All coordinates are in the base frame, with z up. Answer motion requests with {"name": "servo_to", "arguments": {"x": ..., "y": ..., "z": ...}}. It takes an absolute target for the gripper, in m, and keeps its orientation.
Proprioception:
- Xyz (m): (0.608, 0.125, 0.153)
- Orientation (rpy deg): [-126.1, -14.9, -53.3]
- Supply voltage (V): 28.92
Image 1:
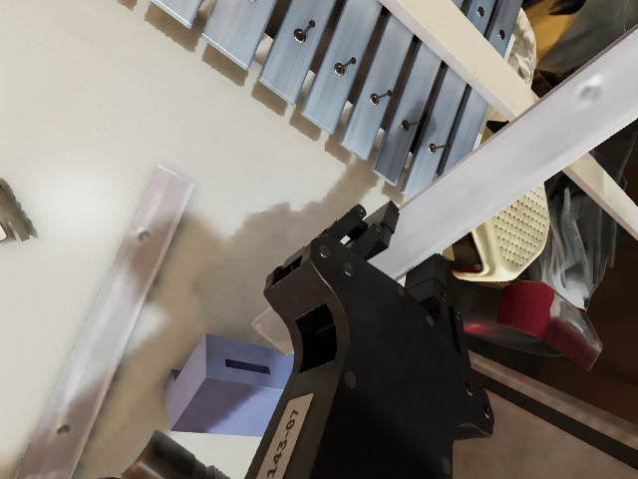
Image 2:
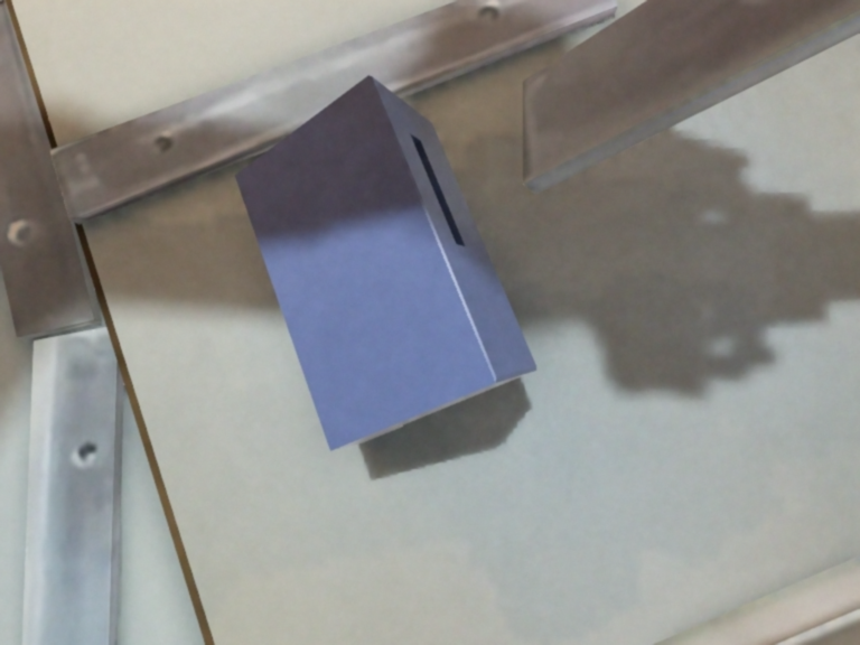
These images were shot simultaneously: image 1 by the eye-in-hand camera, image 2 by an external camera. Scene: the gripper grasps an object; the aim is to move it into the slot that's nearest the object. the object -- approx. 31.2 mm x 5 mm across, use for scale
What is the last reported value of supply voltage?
28.92 V
